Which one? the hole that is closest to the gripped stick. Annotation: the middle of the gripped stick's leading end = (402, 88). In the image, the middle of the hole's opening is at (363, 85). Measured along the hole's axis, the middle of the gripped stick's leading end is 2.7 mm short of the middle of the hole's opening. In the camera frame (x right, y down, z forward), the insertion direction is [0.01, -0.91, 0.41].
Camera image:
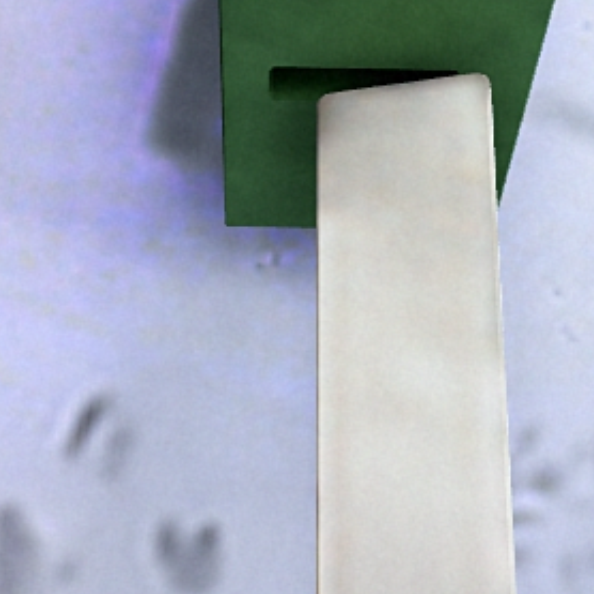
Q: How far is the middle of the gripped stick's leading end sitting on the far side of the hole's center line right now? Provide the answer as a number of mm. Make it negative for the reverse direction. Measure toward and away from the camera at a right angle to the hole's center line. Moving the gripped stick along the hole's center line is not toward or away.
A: -2.0
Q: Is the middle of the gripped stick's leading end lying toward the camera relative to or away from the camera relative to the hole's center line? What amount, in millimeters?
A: 2.0 mm toward
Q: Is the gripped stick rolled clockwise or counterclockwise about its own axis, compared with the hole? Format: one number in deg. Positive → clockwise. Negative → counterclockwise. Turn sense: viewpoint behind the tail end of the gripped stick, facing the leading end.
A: -14
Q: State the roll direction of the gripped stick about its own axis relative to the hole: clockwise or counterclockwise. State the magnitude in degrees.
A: 14° counterclockwise
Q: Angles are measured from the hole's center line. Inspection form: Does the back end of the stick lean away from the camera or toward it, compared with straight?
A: The back end leans 6° away from the camera.
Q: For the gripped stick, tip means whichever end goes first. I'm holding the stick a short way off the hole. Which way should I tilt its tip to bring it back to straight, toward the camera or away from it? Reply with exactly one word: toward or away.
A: away
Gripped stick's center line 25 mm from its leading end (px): (408, 303)
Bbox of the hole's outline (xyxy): [268, 66, 461, 103]
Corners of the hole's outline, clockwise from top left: (268, 66), (461, 70), (454, 103), (268, 99)
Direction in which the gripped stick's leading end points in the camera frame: [0.01, -0.95, 0.32]
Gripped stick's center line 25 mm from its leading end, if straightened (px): (410, 289)
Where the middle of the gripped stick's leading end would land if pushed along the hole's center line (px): (402, 68)
